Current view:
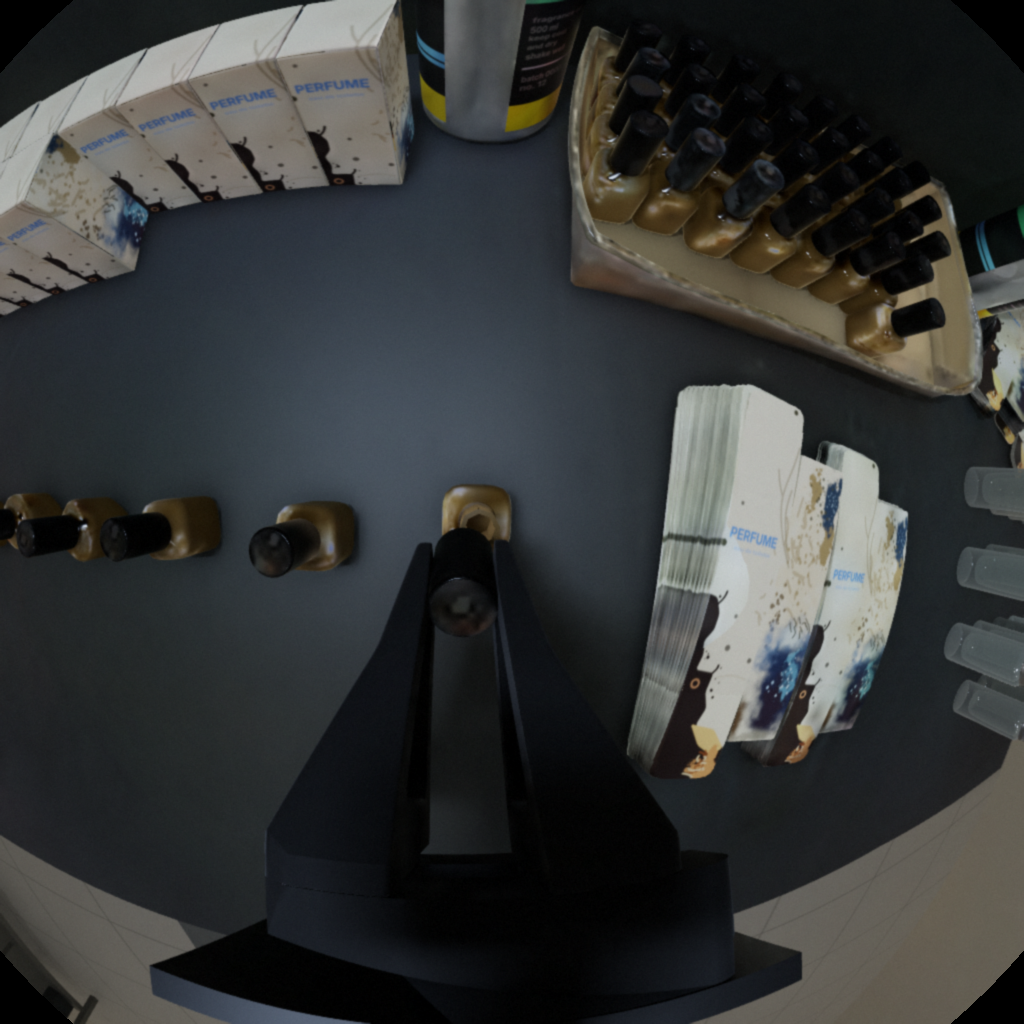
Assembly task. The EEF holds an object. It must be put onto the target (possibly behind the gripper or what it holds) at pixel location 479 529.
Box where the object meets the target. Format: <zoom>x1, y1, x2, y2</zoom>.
<zoom>390, 460, 560, 630</zoom>
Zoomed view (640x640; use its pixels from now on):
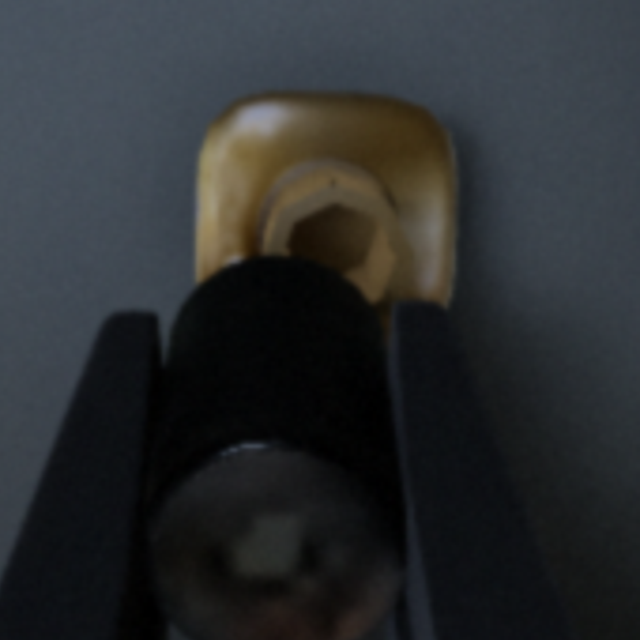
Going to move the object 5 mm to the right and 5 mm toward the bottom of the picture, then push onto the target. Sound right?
Not yet. That move goes the wrong way. Tilt the object's tail end 14° toward the top of the picture, pivoting on its leading end. Shift the object 5 mm to the right and 5 mm toward the top of the picture. Then push it straight on.
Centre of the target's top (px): (336, 260)
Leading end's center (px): (277, 352)
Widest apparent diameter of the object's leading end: 220 px
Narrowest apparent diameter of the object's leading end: 201 px
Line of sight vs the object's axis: 23°
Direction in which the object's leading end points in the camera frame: [-0.09, -0.31, 0.95]
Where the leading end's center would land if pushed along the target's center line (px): (277, 331)
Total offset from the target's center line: 7 mm
